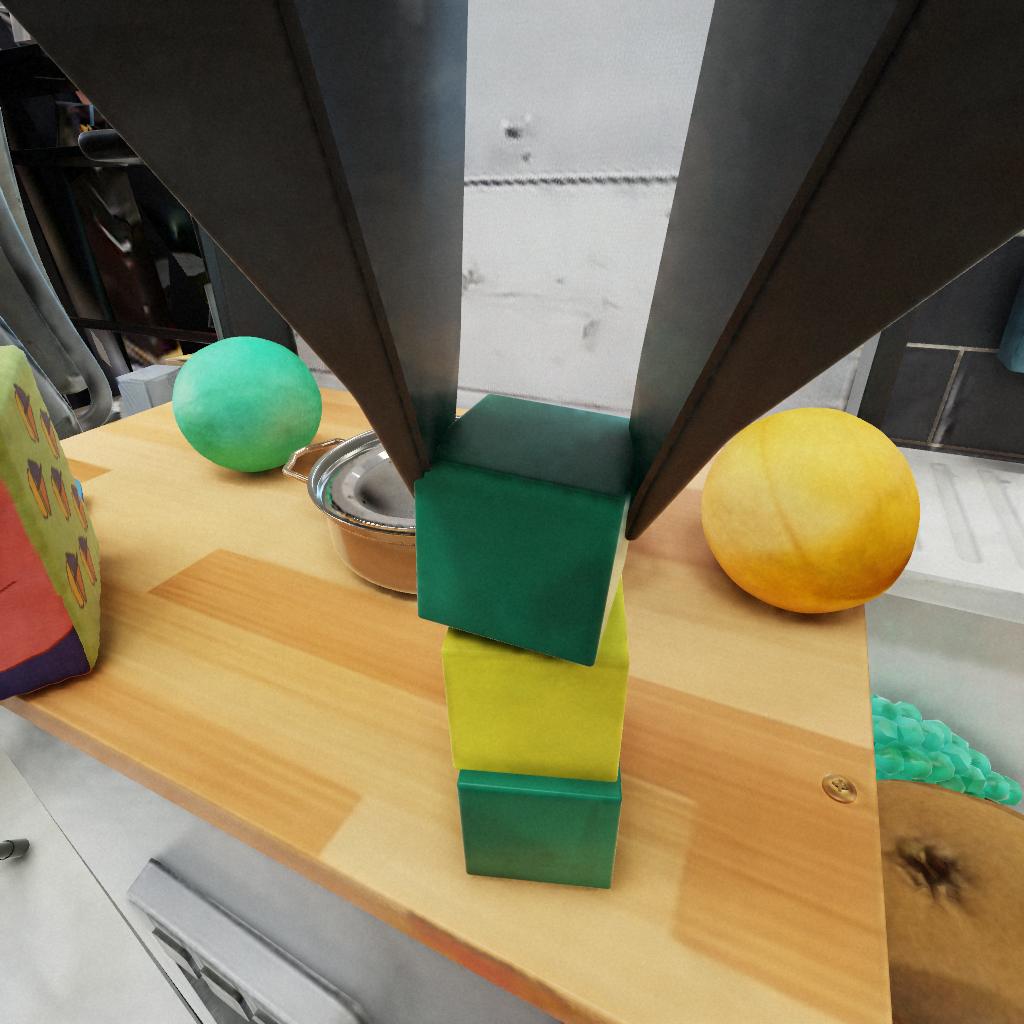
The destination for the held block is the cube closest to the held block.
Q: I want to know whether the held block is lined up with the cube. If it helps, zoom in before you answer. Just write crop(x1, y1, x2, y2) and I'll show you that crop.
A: crop(270, 390, 680, 800)
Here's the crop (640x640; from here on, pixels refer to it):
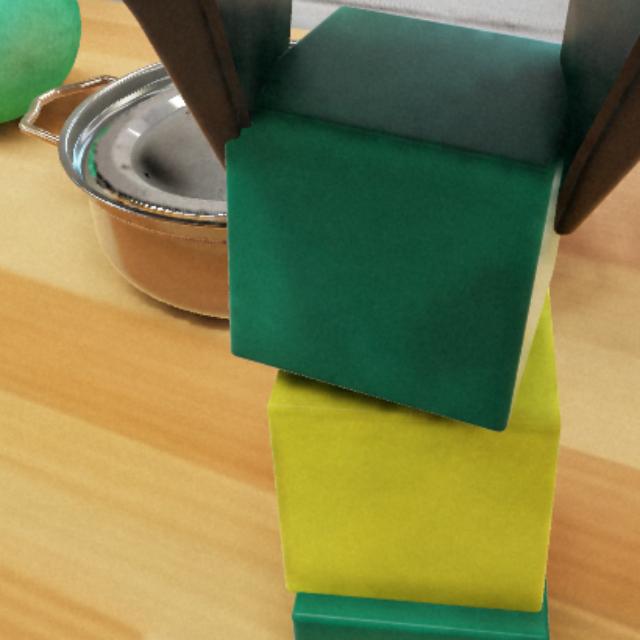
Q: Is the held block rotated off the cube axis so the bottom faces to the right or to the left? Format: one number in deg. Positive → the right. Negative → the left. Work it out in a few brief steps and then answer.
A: Bottom at [404, 311]
20 mm back along its center line: [419, 154]
If it were straight, that would be at [402, 153]
The difference has a component of 17.6 px to the right
At about 9.93 px/mm, that's 17.6 / 9.93 = 1.8 mm
Its back end leans asin(1.8 / 20) = 5° that way, so its bottom points to the left
=> -5
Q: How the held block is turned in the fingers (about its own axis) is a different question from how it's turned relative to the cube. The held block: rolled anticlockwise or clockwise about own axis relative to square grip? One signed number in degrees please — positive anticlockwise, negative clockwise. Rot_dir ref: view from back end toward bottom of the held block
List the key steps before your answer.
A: Across its bottom, its midline runs from [284, 280] to [531, 345]
Square in the fingers, that would run from [276, 297] to [533, 326]
So it's rolled about 13° clockwise
=> -13
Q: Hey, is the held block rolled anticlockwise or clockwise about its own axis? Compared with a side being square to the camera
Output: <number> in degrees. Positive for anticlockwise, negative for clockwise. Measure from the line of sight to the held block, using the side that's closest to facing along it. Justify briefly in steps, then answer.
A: Across its bottom, its midline runs from [284, 280] to [531, 345]
Square to the camera, that would run from [275, 298] to [533, 325]
So it's rolled about 14° clockwise
=> -14
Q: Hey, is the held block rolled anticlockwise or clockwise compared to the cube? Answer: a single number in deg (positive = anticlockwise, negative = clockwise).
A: -12
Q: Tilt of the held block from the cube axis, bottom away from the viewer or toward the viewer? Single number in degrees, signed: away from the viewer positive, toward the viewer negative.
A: 0
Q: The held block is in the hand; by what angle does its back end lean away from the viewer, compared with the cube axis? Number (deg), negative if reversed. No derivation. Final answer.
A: 0
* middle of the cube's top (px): [421, 322]
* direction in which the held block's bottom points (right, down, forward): [-0.06, 0.86, 0.51]
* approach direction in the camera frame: [0.02, 0.87, 0.50]
